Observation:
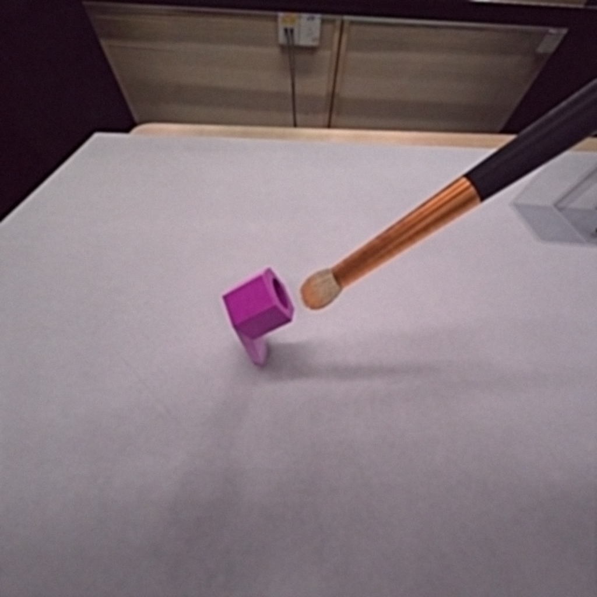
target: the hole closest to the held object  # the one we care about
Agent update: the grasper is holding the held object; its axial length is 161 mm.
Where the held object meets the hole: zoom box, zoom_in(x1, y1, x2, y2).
zoom_in(250, 190, 440, 380)
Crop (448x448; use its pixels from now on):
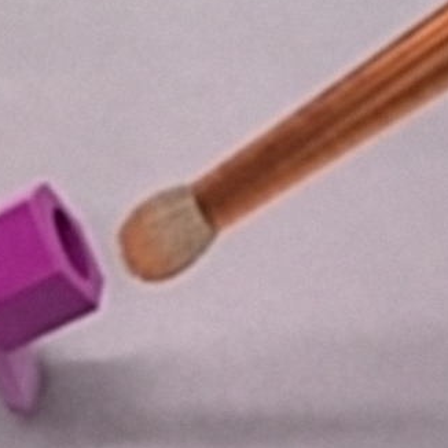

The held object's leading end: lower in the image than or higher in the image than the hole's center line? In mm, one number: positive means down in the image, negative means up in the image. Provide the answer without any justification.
+6

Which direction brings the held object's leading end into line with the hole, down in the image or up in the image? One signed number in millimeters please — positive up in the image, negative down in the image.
+6

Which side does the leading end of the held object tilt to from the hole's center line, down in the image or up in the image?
Down

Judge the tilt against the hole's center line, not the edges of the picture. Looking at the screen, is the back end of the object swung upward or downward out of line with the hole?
upward

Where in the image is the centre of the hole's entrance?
(71, 243)

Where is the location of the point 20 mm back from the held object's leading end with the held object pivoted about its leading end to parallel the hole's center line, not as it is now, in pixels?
(249, 197)

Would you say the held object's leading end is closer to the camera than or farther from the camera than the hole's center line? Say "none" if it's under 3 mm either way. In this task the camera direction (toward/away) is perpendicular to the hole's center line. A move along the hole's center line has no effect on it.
Closer

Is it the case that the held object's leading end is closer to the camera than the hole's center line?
Yes

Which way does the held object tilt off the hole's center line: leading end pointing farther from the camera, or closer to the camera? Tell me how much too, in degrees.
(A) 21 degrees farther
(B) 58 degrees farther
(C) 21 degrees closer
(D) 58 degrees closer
A

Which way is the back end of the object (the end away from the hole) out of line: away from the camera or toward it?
Toward it

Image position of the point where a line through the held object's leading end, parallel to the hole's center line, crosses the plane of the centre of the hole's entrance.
(80, 281)

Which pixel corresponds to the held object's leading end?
(126, 259)

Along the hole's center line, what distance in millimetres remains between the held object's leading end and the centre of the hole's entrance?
8 mm

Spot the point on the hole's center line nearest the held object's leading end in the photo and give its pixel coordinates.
(113, 221)

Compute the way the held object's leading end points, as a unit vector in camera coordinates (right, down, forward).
[-0.69, 0.47, 0.55]

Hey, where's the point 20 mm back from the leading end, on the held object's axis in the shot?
(235, 186)

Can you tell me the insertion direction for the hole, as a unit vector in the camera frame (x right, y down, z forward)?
[-0.87, 0.44, 0.21]
